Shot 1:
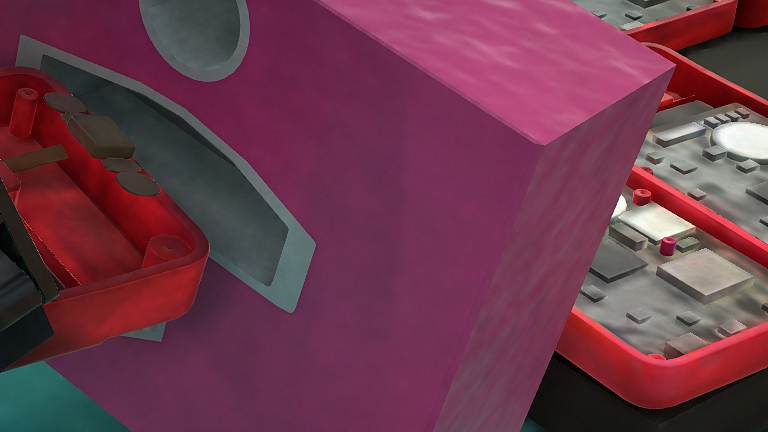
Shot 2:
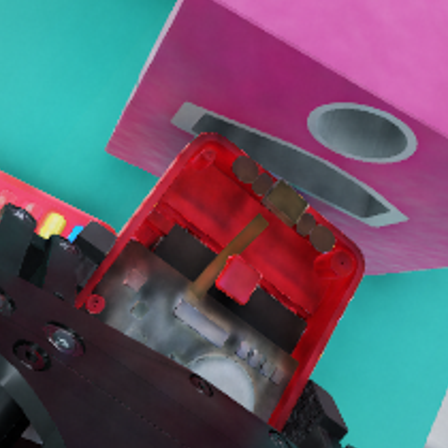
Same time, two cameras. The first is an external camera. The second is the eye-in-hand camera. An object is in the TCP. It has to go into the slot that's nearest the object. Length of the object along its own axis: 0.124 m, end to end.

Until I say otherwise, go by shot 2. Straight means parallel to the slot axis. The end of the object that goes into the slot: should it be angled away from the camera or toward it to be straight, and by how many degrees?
Toward the camera, 7°

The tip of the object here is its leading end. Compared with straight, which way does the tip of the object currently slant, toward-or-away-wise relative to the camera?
Away from the camera

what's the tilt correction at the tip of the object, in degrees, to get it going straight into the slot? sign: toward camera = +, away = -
+7°

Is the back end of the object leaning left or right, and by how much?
Left, 11°

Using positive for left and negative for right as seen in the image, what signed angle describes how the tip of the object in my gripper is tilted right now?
-11°
